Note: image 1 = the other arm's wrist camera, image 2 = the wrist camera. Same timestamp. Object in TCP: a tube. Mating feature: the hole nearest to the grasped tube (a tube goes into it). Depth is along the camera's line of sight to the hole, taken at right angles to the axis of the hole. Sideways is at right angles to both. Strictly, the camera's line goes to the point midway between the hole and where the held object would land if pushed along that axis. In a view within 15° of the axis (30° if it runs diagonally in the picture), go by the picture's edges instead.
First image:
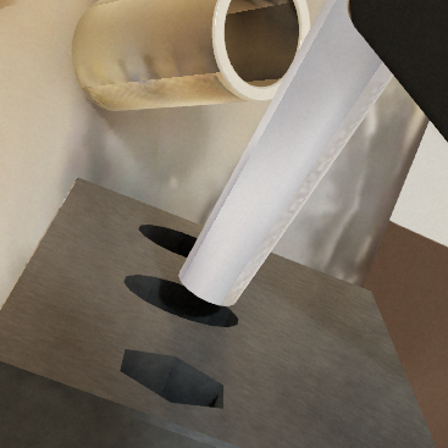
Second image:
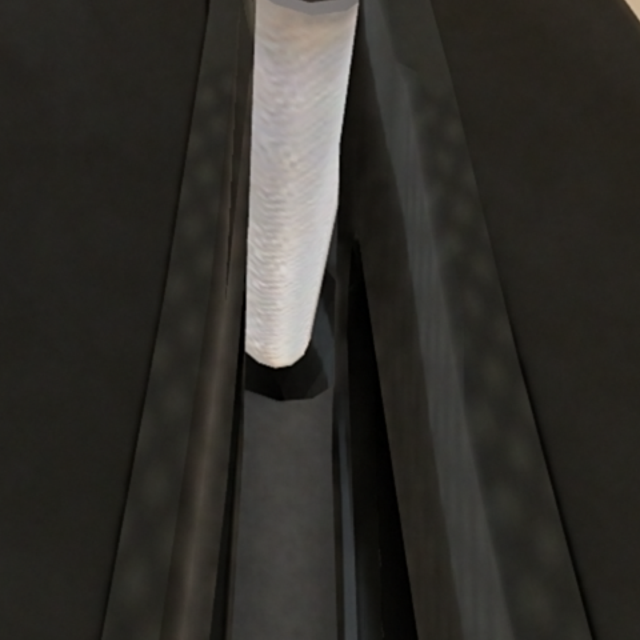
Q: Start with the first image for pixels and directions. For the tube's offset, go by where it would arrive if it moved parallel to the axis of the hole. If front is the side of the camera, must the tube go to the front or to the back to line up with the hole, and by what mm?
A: To the back, 1 mm.
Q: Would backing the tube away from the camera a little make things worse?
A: No
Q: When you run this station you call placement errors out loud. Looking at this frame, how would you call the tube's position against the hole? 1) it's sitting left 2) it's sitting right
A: 2
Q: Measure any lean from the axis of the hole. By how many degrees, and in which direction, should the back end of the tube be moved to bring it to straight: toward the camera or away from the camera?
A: 17°, away from the camera
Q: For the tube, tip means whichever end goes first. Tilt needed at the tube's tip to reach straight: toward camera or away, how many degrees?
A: Toward, 17°
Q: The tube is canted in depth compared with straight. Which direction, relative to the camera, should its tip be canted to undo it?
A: Toward the camera
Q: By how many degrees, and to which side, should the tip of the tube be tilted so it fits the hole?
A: 9° to the right
